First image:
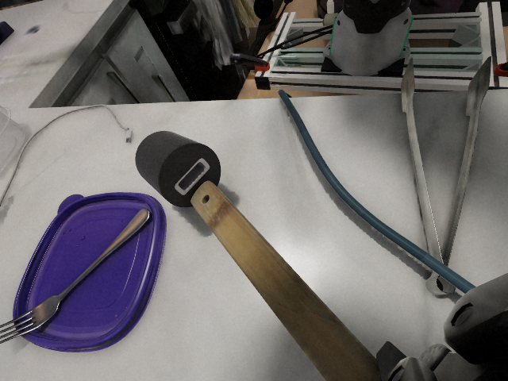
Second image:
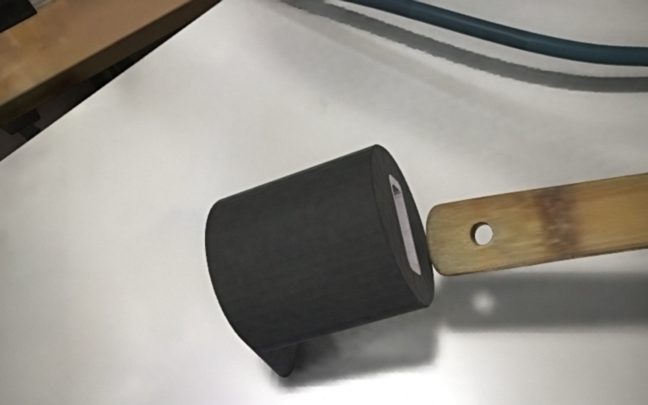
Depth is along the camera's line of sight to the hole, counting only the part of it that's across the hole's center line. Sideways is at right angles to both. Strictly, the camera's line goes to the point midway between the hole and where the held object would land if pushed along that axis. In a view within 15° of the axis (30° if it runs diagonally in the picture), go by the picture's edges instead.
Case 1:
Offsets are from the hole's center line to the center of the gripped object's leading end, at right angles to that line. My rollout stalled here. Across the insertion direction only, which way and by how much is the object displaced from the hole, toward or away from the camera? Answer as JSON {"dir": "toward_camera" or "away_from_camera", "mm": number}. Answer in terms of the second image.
{"dir": "away_from_camera", "mm": 10.6}
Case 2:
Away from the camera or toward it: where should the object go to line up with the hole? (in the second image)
Toward it
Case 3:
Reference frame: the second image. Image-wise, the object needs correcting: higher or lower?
Higher
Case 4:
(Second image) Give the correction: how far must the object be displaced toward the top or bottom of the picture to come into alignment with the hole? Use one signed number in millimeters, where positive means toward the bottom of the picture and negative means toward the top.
-8.4 mm
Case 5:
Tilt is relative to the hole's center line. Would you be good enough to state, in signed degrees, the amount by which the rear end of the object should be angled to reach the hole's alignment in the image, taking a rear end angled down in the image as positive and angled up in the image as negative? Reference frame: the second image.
-8°
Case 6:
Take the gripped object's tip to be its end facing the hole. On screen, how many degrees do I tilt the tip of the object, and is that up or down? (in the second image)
8°, down
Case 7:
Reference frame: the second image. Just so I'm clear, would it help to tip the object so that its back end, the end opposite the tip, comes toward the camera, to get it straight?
No
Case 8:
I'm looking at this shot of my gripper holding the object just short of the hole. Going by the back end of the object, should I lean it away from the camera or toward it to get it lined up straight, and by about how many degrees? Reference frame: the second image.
Away from the camera, 3°
